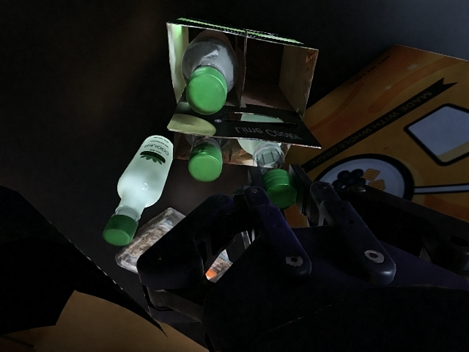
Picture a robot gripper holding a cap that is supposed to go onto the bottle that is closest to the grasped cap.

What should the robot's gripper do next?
Shift the cap 3.6 mm toward the camera. Then slide it straight on.

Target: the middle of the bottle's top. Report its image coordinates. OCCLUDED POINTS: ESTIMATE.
[272, 172]

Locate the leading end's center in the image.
[274, 182]

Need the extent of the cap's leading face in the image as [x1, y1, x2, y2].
[257, 168, 292, 195]

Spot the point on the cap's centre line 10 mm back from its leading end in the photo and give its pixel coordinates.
[277, 191]

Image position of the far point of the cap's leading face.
[278, 194]

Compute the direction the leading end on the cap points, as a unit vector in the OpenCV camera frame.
[-0.06, -0.60, 0.80]

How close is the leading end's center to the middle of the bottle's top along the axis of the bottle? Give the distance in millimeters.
8.4 mm

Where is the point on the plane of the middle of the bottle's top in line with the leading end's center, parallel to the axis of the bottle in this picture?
[272, 175]

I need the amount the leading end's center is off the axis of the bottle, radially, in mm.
3.7
